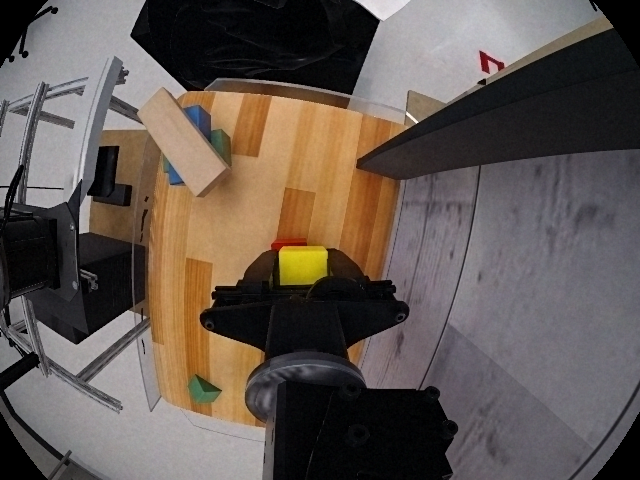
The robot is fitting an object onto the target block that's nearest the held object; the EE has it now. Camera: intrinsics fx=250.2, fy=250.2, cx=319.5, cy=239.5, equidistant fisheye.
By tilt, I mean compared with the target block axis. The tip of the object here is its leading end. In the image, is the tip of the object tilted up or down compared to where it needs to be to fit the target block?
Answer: down

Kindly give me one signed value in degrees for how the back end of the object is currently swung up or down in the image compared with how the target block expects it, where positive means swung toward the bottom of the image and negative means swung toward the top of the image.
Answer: -4°

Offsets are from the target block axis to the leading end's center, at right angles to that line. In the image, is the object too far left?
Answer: No

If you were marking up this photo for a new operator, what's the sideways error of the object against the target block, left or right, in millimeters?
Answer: Right, 11 mm

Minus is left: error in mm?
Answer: 11 mm

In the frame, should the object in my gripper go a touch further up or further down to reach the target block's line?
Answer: down
